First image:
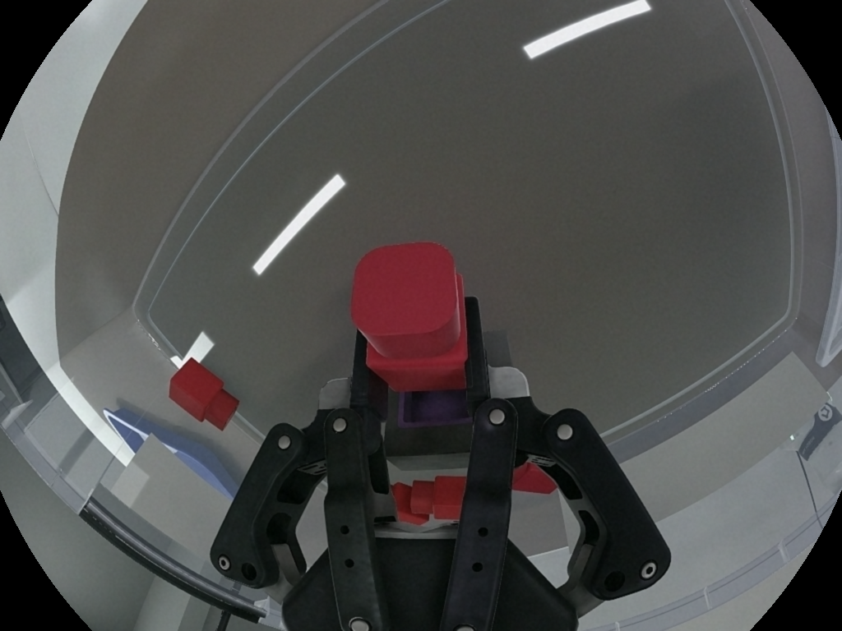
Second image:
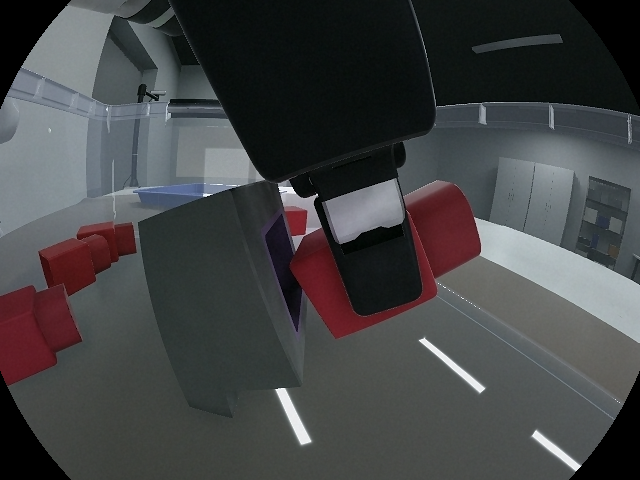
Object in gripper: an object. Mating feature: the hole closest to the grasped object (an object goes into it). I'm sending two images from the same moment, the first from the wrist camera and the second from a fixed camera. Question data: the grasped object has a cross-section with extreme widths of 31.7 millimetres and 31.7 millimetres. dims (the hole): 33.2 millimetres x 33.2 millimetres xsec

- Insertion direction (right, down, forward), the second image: [-0.97, 0.22, 0.06]

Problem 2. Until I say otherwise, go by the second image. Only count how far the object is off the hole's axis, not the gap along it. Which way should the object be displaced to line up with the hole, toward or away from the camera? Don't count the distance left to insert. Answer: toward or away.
toward

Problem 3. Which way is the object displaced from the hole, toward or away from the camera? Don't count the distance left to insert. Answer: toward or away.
away
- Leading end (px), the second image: (318, 284)
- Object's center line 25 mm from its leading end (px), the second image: (379, 255)

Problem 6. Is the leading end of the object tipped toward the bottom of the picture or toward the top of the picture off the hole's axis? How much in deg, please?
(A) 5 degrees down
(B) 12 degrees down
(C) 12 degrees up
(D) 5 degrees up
B

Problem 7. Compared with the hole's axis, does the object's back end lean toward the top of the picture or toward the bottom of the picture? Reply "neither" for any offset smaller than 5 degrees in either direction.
Up
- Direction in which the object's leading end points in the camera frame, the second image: [-0.88, 0.44, 0.21]
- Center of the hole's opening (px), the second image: (288, 267)
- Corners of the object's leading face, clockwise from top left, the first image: (395, 323), (465, 318), (469, 388), (393, 392)
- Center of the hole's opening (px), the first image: (442, 384)
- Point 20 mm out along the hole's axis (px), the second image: (344, 255)

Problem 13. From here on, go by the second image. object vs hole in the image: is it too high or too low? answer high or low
low

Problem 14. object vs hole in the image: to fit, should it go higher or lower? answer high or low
high

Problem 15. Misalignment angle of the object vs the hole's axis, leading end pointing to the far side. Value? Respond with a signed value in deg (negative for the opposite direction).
11

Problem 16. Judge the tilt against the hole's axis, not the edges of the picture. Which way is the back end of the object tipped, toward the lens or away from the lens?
Toward the lens
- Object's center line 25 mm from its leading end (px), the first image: (421, 332)
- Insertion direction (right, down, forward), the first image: [0.24, 0.64, 0.73]
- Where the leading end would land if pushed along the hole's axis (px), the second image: (296, 288)
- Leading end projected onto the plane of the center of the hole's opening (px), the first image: (434, 364)
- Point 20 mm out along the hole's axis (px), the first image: (432, 359)
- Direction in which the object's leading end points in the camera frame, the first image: [0.16, 0.43, 0.89]
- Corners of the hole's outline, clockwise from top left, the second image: (282, 212), (302, 285), (297, 334), (264, 236)
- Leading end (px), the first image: (430, 354)
